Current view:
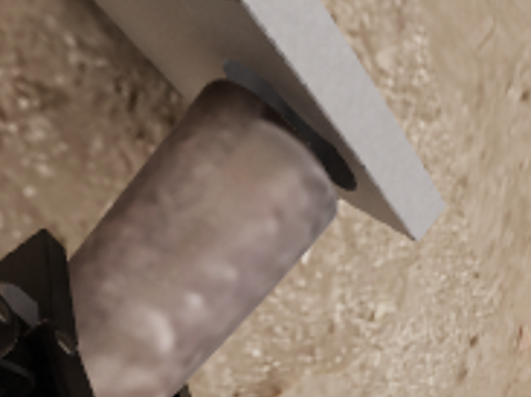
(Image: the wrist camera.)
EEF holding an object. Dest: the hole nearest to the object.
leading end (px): (272, 152)
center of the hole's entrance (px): (289, 127)
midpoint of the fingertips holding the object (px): (82, 317)
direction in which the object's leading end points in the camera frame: [0.61, -0.73, 0.31]
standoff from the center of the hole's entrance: 0.0094 m
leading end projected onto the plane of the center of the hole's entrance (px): (293, 127)

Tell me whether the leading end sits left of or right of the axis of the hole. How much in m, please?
right, 0.0007 m

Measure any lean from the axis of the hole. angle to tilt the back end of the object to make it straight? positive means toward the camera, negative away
-12°

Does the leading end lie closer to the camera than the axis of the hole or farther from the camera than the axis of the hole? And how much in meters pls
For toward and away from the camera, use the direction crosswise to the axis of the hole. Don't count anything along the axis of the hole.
Unclear from this view: probably between 0.0160 m closer and 0.0000 m. A closer look or another angle would help.
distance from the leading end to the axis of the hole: 0.0037 m
